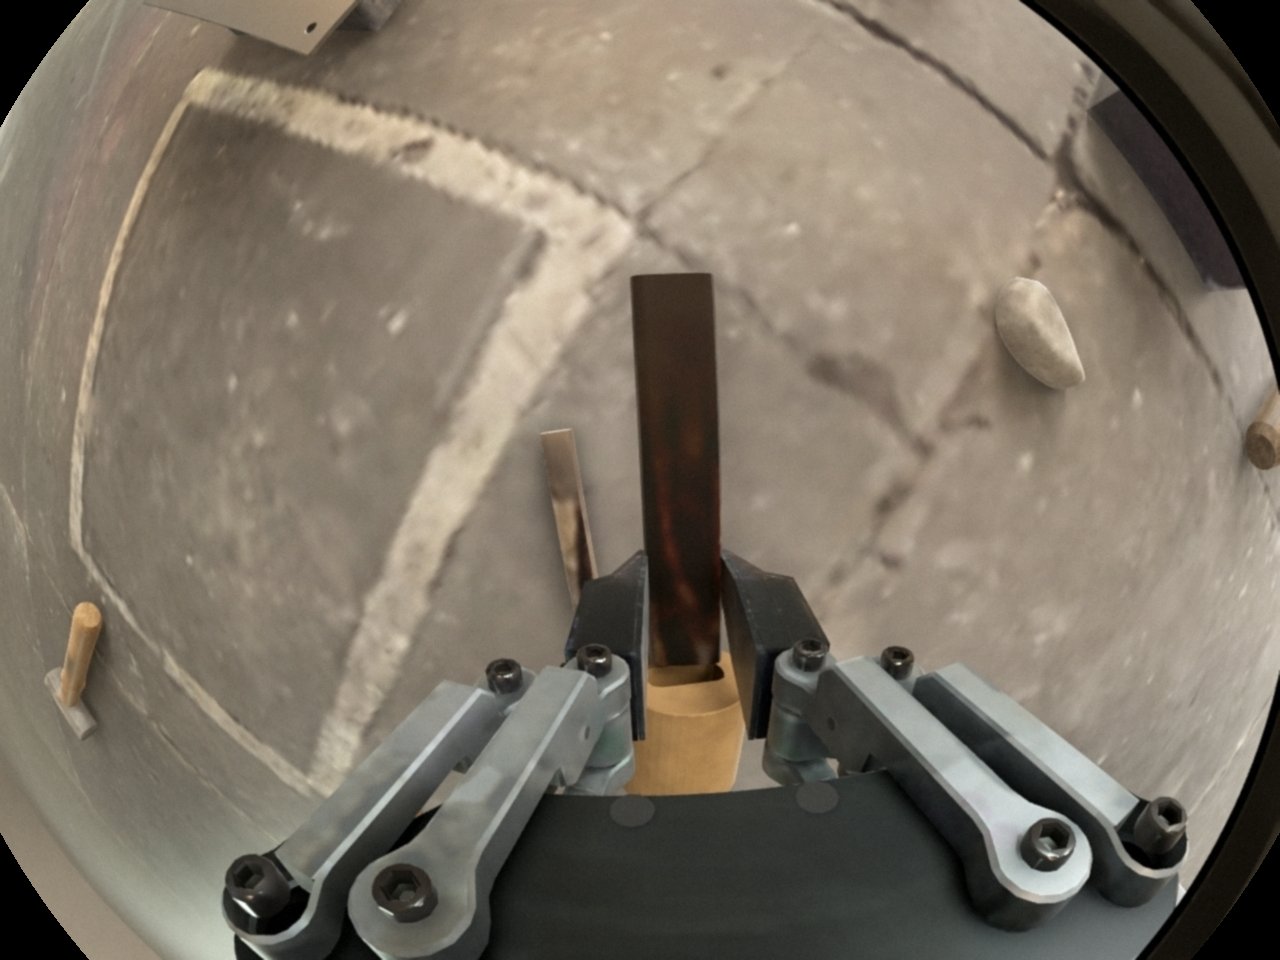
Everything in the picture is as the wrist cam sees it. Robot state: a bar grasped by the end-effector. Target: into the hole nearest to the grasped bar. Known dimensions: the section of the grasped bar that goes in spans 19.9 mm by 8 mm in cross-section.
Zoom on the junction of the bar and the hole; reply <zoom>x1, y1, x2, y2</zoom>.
<zoom>460, 360, 860, 760</zoom>
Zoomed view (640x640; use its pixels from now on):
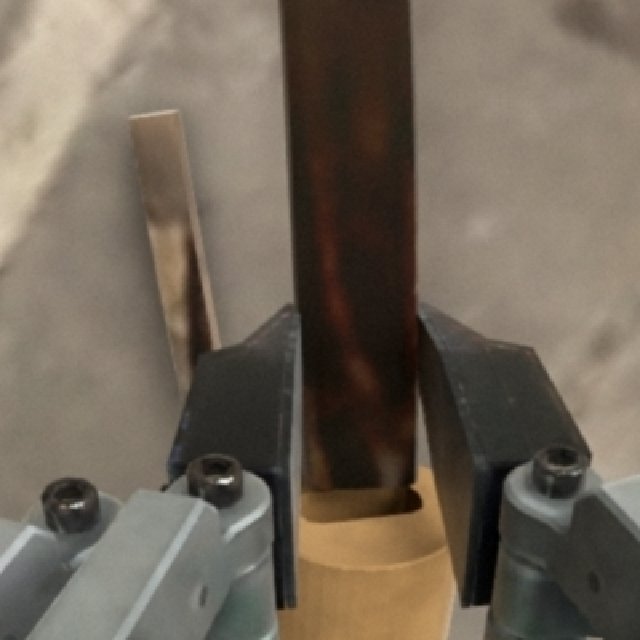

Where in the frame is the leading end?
[360, 477]

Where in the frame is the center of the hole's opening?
[359, 502]

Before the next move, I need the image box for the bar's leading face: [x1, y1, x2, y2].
[303, 463, 418, 490]

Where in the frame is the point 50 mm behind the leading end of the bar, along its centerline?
[354, 195]

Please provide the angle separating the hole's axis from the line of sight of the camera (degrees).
58 degrees

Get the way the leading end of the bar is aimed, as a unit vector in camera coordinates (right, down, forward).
[0.05, 0.98, 0.20]

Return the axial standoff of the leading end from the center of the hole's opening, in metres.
0.0023 m

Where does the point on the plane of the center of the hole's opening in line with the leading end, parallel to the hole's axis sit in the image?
[359, 488]

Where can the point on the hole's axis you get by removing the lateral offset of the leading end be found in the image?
[360, 491]

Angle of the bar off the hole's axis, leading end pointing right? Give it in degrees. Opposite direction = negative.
5

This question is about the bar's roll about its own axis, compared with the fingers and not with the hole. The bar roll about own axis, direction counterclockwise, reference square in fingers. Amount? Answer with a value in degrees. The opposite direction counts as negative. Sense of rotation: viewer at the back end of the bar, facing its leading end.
-1

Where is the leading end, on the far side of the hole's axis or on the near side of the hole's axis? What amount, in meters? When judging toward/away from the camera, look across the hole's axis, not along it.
far side, 0.0048 m

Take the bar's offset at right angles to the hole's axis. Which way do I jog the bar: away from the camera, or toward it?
toward

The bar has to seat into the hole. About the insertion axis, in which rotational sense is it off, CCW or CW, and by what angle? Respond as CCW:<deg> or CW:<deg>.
CW:15

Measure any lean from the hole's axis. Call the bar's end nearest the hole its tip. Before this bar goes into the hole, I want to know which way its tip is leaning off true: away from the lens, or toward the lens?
Away from the lens

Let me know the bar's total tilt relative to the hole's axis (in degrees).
5 degrees
